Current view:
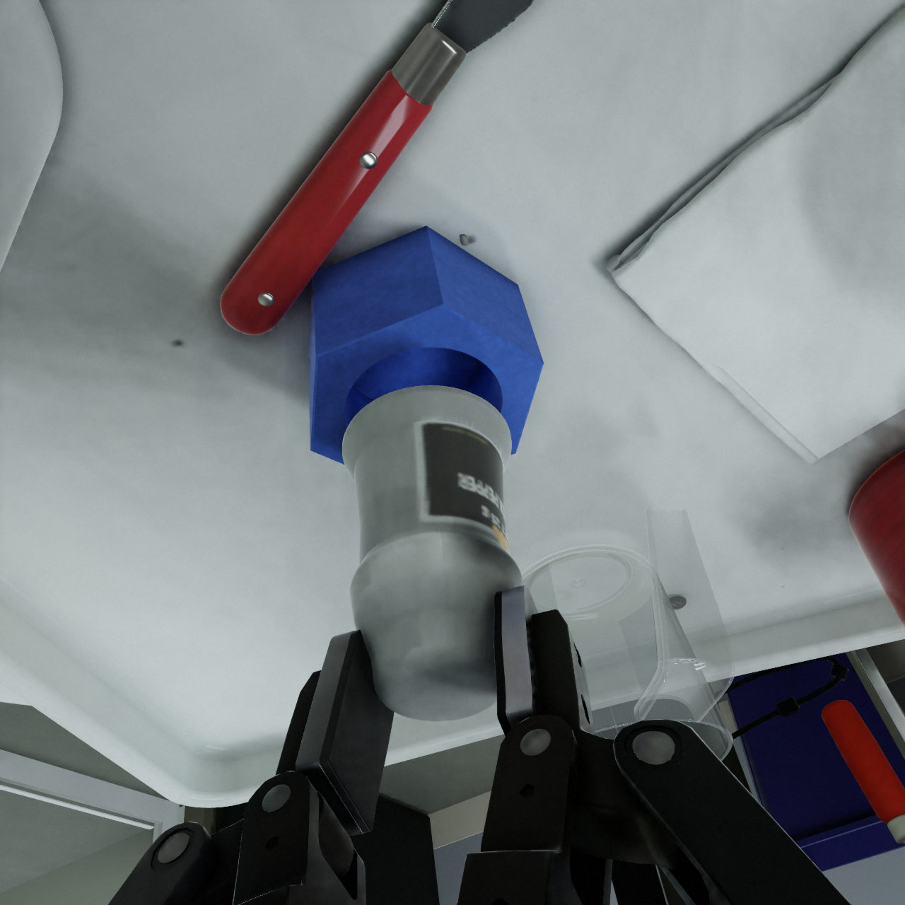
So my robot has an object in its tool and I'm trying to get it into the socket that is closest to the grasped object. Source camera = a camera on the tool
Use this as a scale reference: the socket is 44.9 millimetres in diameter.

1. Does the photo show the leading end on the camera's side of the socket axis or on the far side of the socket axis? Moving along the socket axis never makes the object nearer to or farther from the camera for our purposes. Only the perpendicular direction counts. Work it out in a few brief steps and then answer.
Leading end at [427, 446], socket at [424, 409]
Gap along the axis ≈ 18.8 mm
Pushed straight in, it lands at [419, 397]
Its miss has a component of 12.3 px towards the camera
Scale that way ≈ 2.59 px/mm
Offset = 12.3 / 2.59 = 4.7 mm
=> Camera's side
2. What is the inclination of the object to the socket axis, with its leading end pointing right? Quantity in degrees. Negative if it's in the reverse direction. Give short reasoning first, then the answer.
Leading end at [427, 446]
50 mm back along its center line: [438, 609]
If it were straight, that would be at [453, 607]
The difference has a component of 15.4 px left
At about 4.52 px/mm, that's 15.4 / 4.52 = 3.4 mm
Its rear end leans asin(3.4 / 50) = 4° that way, so its leading end points right
=> 4
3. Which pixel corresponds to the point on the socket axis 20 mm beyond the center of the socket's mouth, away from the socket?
[432, 460]
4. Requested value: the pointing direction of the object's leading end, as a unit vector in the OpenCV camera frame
[-0.07, -0.73, 0.68]
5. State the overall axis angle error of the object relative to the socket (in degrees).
4
